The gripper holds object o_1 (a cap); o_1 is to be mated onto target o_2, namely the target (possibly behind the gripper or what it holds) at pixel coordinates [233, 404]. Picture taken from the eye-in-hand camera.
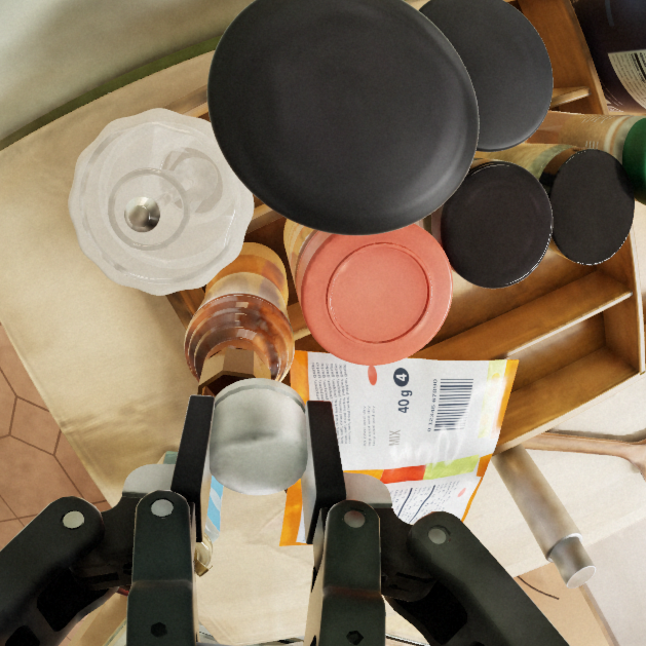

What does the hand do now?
Tilt the cap's back end 7° toward the camera, pivoting on its leading end. Shift the cap 8 mm left. Then slide it straight on.

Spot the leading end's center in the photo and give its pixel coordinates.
[258, 417]

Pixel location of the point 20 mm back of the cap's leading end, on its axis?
[257, 465]

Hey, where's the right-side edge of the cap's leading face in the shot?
[307, 419]

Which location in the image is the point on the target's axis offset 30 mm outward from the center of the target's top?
[226, 465]

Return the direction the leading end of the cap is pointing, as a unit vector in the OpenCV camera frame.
[0.01, -0.56, 0.83]

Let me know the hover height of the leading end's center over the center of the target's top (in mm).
6 mm

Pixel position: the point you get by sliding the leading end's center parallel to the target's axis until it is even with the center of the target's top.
[258, 406]

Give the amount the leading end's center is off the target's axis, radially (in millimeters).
8 mm
